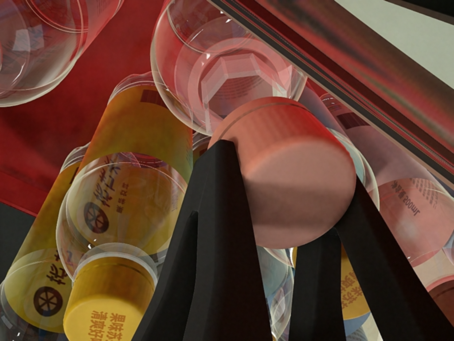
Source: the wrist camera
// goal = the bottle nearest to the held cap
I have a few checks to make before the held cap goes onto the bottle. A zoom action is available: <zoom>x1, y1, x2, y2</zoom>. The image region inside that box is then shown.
<zoom>160, 40, 360, 240</zoom>
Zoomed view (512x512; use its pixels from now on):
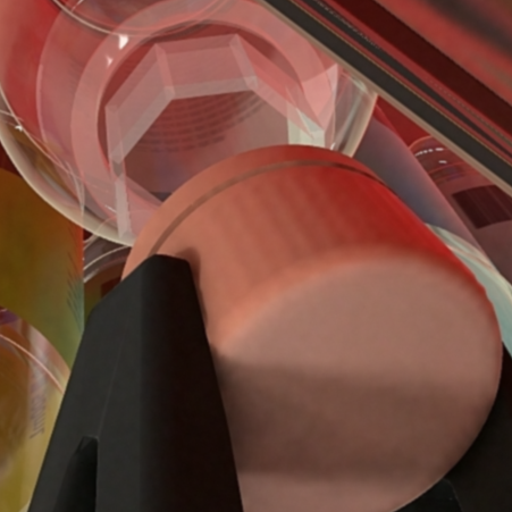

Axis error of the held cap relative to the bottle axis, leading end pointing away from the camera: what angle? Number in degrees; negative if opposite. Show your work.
Leading end at (267, 288)
20 mm back along its center line: (350, 405)
If it were straight, that would be at (301, 395)
The difference has a component of 26.6 px farther from the camera
At about 10.22 px/mm, that's 26.6 / 10.22 = 2.6 mm
Its tail end leans asin(2.6 / 20) = 7° that way, so its leading end points closer to the camera
=> -7

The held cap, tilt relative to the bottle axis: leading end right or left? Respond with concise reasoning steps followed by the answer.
Leading end at (267, 288)
20 mm back along its center line: (350, 405)
If it were straight, that would be at (301, 395)
The difference has a component of 44.9 px right
At about 12.25 px/mm, that's 44.9 / 12.25 = 3.7 mm
Its tail end leans asin(3.7 / 20) = 11° that way, so its leading end points left
=> left

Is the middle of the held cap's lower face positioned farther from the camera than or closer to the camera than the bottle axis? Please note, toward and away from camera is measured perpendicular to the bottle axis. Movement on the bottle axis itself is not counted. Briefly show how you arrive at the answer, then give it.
Leading end at (267, 288), bottle at (219, 185)
Gap along the axis ≈ 15.5 mm
Pushed straight on, it lands at (247, 225)
Its miss has a component of 46.4 px farther from the camera
Scale that way ≈ 8.66 px/mm
Offset = 46.4 / 8.66 = 5.4 mm
=> farther

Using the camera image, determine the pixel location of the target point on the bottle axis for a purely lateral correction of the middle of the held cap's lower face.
(237, 244)
